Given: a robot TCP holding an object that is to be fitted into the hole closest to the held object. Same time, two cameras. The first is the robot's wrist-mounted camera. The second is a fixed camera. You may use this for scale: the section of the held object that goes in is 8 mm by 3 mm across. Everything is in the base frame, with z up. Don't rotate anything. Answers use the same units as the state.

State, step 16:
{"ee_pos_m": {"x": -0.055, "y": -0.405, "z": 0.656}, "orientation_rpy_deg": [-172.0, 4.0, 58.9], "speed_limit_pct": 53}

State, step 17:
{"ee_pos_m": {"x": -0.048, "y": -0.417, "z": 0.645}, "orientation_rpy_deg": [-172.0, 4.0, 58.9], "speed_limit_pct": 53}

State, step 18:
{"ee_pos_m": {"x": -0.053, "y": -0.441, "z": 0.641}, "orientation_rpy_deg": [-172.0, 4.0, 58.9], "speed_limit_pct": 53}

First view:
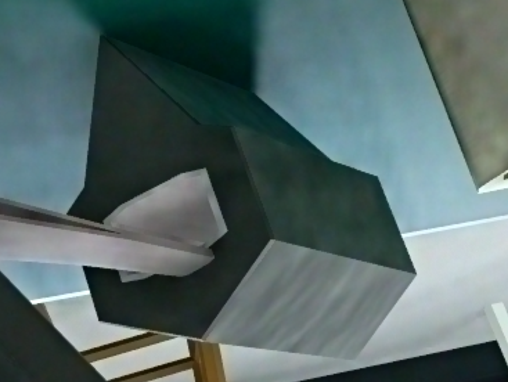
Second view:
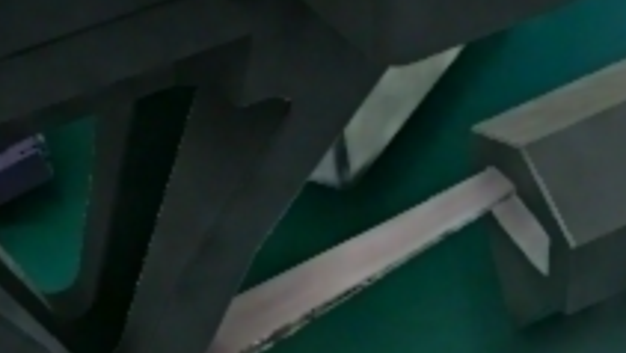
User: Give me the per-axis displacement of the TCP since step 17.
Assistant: {"x": -0.005, "y": -0.024, "z": -0.004}
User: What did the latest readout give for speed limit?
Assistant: 53%
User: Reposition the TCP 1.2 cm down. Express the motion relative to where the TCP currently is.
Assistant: {"x": 0.000, "y": 0.000, "z": -0.012}
